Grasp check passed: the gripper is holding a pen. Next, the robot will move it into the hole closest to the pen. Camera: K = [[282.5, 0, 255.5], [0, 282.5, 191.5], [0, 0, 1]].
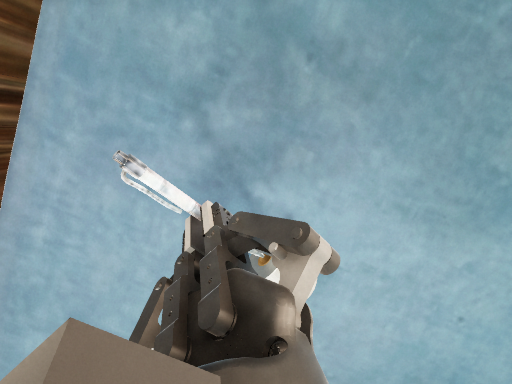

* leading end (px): (263,256)
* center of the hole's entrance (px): (265,257)
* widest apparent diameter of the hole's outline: 16 px
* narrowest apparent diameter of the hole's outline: 9 px
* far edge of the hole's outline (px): (261,254)
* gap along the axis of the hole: 2.4 mm
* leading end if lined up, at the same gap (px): (263,256)
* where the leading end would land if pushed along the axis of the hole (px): (265,257)

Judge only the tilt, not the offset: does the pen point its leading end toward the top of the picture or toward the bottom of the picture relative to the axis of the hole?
up

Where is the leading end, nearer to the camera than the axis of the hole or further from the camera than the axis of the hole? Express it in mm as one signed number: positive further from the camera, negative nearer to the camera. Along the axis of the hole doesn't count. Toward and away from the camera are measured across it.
0.0

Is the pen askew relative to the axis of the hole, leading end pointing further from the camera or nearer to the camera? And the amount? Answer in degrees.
further, 12 degrees

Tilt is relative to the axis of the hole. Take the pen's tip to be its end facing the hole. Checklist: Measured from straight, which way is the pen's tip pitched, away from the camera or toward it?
The tip is pitched 12° away from the camera.
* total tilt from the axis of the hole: 12 degrees
